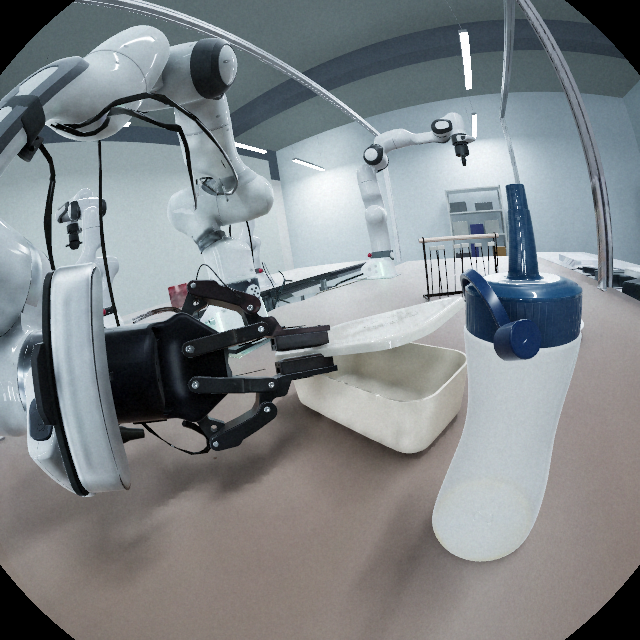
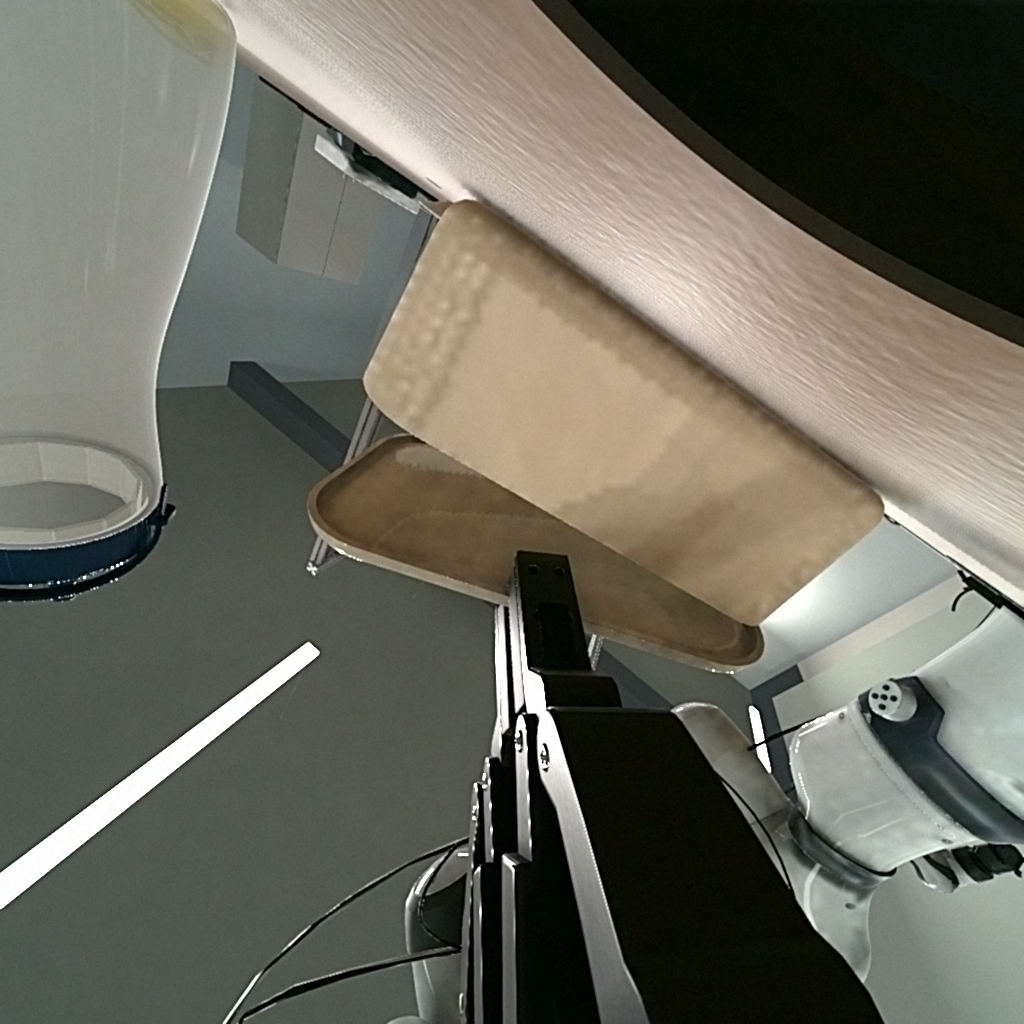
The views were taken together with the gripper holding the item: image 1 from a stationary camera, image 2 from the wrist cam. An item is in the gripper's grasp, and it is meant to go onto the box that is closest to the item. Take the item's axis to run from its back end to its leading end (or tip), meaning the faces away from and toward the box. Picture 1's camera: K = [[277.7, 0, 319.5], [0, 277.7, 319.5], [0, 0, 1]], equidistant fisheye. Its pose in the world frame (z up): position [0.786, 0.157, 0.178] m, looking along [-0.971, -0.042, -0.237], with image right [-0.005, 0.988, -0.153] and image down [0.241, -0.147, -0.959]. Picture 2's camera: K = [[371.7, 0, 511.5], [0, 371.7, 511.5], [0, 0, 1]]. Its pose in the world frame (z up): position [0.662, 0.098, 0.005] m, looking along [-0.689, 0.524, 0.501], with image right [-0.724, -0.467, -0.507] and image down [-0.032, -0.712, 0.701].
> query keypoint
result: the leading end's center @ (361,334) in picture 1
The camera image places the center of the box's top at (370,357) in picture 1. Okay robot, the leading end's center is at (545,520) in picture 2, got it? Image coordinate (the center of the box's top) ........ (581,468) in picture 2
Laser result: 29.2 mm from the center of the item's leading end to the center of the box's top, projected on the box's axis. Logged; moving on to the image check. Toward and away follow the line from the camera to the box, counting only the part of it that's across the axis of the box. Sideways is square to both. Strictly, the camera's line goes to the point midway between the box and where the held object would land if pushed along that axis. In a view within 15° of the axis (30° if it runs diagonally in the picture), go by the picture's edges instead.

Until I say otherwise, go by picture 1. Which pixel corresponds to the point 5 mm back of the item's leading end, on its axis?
(360,329)
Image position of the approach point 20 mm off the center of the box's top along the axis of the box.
(368,339)
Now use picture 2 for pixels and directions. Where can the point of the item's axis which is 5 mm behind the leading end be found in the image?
(542,528)
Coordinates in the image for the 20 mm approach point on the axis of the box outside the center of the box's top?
(558,498)
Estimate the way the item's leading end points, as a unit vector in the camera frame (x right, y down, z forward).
[0.28, -0.82, -0.50]
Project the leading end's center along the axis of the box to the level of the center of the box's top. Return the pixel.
(580,476)
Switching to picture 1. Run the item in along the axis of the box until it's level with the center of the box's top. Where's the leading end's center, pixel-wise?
(364,360)
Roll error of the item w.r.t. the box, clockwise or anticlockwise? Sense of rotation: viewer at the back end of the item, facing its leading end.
anticlockwise
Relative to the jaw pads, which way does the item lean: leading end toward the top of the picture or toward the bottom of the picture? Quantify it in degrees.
down, 76 degrees
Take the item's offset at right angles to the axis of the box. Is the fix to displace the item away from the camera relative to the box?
Yes
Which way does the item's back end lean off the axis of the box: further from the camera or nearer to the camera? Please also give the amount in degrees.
further, 8 degrees
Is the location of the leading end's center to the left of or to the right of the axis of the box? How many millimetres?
left, 5.9 mm
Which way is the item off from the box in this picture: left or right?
left
